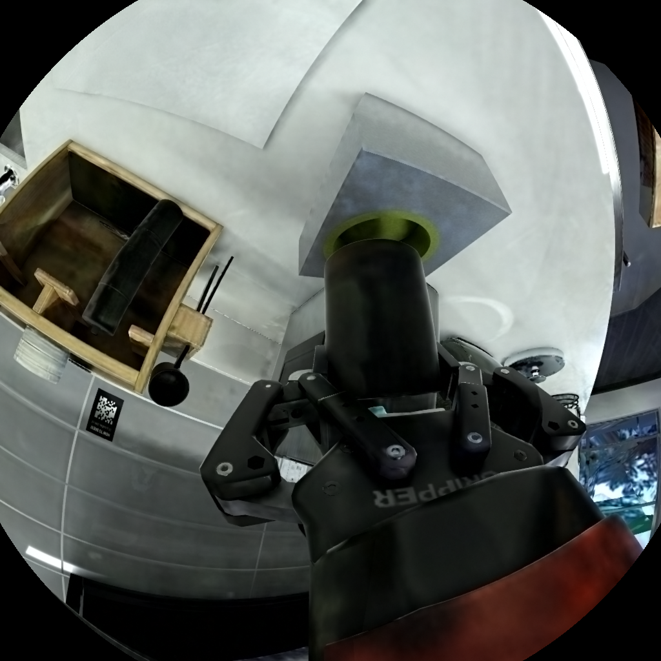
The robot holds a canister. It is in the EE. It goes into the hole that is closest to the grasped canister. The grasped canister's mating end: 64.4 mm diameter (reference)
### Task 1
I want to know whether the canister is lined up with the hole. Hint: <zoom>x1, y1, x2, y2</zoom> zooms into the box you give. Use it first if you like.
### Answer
<zoom>240, 180, 530, 470</zoom>
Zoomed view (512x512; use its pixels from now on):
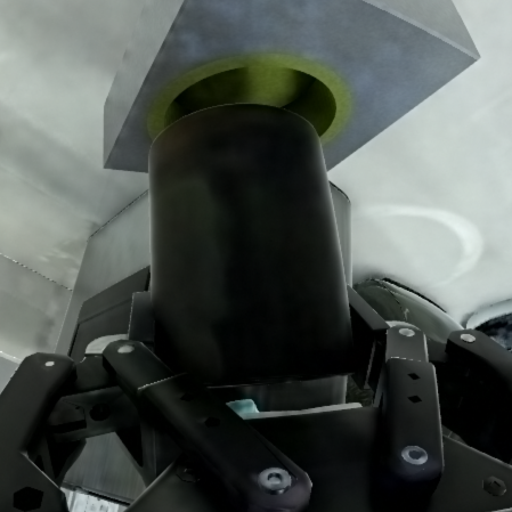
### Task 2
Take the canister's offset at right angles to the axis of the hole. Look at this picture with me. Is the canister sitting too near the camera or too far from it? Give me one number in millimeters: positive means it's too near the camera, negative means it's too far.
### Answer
-4 mm
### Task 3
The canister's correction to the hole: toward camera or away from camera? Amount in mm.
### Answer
Toward camera, 4 mm.
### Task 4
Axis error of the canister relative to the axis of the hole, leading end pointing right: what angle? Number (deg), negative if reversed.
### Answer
+0.4
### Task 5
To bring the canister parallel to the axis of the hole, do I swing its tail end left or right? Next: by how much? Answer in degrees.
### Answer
0.4° right
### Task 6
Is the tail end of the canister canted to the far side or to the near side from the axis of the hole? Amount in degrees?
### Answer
0.7° to the near side
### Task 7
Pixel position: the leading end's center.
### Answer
(234, 150)
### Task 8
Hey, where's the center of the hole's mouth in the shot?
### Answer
(250, 122)
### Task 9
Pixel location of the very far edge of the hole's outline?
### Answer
(254, 162)
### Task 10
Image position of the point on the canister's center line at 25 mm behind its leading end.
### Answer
(241, 212)
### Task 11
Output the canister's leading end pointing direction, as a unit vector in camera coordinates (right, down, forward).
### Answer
[-0.04, -0.96, 0.29]
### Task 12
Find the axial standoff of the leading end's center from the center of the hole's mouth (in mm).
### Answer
9
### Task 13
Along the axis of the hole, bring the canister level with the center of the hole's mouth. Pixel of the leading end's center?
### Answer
(231, 129)
